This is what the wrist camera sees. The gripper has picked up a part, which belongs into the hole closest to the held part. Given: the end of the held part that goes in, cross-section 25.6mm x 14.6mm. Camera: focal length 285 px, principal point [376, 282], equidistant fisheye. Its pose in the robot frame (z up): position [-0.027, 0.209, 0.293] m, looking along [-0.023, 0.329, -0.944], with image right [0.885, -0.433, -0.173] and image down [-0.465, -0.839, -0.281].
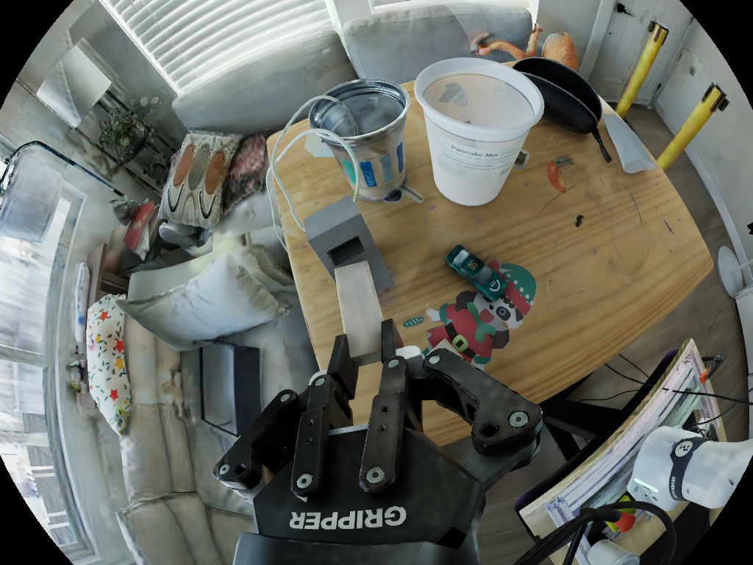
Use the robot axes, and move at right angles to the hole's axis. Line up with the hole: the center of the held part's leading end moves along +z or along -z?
+z
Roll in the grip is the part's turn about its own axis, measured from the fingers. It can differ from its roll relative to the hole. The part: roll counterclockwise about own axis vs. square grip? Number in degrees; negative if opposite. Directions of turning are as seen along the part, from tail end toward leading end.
-11
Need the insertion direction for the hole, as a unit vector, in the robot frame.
[0.00, 0.87, -0.49]
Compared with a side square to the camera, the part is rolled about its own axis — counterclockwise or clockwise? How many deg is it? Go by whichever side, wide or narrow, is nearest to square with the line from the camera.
4° counterclockwise
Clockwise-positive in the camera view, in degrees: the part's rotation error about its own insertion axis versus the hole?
11°
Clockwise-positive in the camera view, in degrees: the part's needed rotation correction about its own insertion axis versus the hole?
-11°
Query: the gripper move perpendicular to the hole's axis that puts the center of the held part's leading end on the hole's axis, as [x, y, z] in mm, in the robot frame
[2.6, 6.0, 10.7]
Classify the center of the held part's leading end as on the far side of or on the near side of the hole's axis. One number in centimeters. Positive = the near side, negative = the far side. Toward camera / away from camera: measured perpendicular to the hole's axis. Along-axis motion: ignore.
-1.25
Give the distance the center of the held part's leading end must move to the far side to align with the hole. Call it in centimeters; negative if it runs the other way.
-1.25
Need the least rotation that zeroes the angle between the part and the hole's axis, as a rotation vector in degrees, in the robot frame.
[-6, 4, 7]
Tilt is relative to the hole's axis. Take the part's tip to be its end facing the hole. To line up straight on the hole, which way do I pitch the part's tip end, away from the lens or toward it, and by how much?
Away from the lens, 7°
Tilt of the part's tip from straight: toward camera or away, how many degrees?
Toward, 7°
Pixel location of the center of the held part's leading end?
[352, 270]
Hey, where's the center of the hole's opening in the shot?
[346, 251]
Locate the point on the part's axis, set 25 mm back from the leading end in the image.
[357, 295]
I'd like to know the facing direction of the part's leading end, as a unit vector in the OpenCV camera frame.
[-0.20, -0.72, 0.67]
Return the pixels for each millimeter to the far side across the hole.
1.1
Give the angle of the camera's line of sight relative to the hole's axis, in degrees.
33
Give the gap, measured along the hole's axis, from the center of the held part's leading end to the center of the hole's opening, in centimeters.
0.93
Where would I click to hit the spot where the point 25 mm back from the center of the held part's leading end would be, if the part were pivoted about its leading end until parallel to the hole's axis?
[360, 291]
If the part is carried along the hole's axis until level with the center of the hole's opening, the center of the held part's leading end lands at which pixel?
[349, 264]
